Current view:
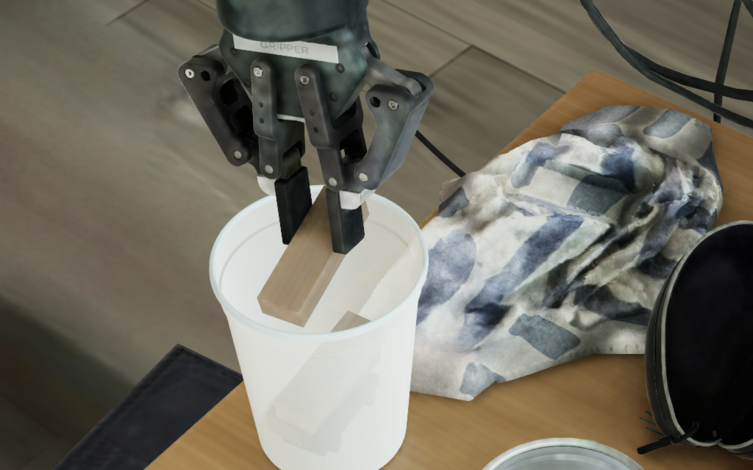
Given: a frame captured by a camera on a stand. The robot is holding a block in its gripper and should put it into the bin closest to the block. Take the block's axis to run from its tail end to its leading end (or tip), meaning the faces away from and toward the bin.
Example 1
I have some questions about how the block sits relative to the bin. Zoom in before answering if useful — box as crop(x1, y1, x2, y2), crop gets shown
crop(100, 100, 450, 450)
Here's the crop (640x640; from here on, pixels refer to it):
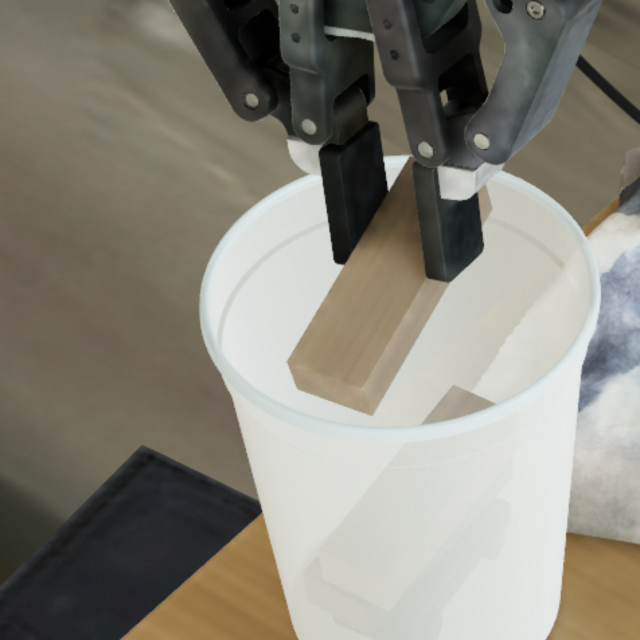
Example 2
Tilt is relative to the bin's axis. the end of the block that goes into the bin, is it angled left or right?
right
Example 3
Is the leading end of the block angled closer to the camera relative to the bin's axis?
No
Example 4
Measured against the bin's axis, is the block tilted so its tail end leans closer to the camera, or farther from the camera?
Closer
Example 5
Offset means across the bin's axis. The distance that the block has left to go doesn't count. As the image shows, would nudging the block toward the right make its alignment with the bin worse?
No
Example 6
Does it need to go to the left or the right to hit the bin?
right
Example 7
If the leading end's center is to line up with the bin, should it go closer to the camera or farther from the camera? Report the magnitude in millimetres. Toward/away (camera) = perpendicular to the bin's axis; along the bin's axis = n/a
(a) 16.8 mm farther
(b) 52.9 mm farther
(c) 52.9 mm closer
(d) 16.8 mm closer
a
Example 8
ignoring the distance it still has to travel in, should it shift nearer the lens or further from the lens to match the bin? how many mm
further from the lens, 16.8 mm
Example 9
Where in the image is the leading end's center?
(396, 298)
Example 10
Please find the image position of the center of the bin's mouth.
(399, 288)
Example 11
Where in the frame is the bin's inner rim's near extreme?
(410, 426)
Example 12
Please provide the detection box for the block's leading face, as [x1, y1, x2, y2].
[296, 184, 493, 417]
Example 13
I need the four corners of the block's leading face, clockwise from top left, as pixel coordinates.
(418, 184), (493, 208), (372, 417), (296, 390)
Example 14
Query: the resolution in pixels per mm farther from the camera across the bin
2.4
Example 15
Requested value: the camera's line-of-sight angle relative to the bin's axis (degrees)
46 deg
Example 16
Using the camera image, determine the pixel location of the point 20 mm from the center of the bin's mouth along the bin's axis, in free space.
(395, 238)
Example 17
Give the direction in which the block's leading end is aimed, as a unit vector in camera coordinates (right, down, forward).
[0.15, 0.56, 0.82]
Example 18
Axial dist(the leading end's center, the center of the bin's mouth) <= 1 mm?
No
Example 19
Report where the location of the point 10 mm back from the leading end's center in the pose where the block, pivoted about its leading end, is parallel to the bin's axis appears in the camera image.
(394, 272)
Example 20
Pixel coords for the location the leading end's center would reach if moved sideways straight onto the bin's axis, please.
(396, 257)
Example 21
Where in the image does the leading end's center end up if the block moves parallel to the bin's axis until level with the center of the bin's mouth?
(398, 329)
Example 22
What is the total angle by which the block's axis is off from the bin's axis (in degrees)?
14 deg
